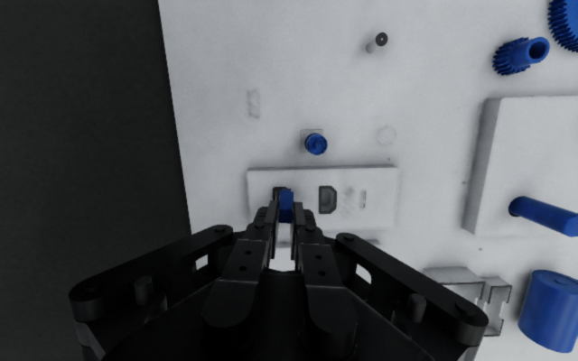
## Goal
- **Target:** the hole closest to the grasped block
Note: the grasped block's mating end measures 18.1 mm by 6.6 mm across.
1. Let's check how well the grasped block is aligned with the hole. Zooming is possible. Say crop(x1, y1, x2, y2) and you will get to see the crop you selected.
crop(230, 150, 330, 250)
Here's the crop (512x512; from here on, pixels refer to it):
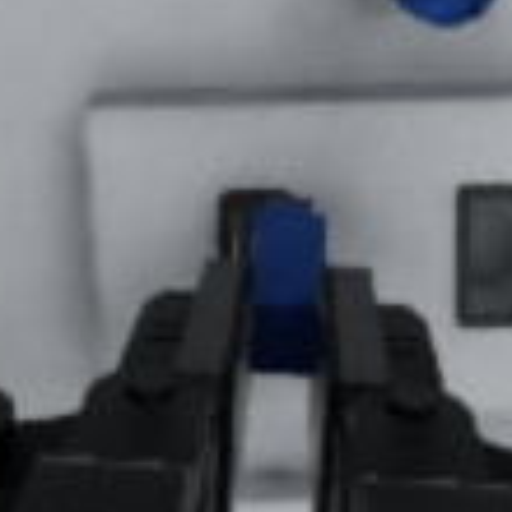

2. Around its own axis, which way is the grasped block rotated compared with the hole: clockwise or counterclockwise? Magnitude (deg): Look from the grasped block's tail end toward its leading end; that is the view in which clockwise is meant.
6° clockwise

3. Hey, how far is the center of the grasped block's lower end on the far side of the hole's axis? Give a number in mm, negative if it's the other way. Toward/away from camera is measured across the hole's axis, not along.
-4.1

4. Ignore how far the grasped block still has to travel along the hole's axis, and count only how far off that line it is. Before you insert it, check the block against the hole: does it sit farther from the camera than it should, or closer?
Closer

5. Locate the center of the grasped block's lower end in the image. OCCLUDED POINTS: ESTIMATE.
(285,252)

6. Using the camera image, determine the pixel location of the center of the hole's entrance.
(258,264)

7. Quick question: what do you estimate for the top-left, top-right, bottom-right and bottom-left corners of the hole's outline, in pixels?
(230,203), (281,202), (285,323), (235,325)

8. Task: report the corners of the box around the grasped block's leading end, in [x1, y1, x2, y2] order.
[259, 194, 312, 308]

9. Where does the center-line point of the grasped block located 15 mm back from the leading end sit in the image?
(284,297)

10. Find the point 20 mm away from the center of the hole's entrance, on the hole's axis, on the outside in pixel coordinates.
(255,313)

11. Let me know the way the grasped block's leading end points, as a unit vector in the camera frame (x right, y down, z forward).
[-0.01, -0.33, 0.94]

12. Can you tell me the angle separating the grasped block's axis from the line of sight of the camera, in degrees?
24

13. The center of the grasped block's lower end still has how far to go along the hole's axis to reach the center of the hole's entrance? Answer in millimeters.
6.2 mm

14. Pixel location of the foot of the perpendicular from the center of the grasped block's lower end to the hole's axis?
(257,278)

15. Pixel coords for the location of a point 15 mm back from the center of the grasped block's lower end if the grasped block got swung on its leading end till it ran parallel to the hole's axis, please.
(286,288)

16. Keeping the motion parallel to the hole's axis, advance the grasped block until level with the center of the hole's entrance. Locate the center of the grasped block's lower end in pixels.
(285,239)
